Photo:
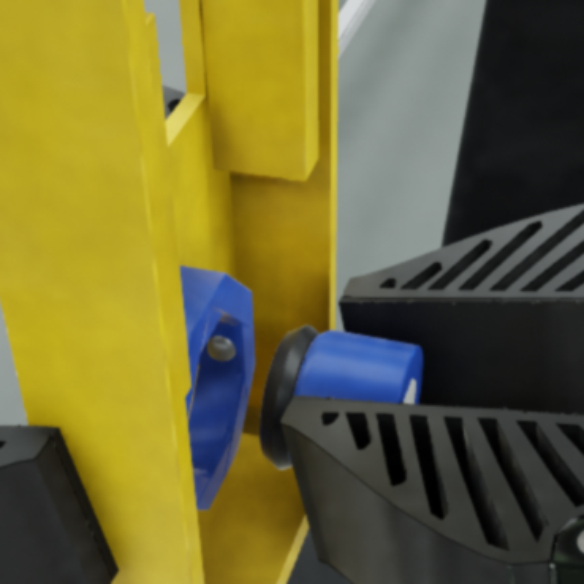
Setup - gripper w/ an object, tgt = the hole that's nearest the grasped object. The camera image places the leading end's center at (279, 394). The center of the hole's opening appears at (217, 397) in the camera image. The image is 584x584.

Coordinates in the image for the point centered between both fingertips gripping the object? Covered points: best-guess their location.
(339, 417)
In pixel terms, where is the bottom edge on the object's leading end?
(265, 462)
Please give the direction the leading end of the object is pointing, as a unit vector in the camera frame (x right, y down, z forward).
[-0.95, -0.21, 0.24]
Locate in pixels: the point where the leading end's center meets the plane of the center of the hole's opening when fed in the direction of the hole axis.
(214, 383)
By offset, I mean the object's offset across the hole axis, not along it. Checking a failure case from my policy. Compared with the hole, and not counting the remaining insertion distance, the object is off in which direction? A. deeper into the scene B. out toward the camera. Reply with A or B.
B
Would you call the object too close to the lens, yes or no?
Yes
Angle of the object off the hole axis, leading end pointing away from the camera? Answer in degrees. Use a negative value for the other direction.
0
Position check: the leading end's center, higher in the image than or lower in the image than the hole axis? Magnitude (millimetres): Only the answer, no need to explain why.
Higher, 2 mm
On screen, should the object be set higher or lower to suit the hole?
lower
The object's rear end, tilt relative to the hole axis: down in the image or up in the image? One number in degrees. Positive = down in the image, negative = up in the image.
1
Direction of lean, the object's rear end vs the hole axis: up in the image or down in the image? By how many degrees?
Down, 1 degree
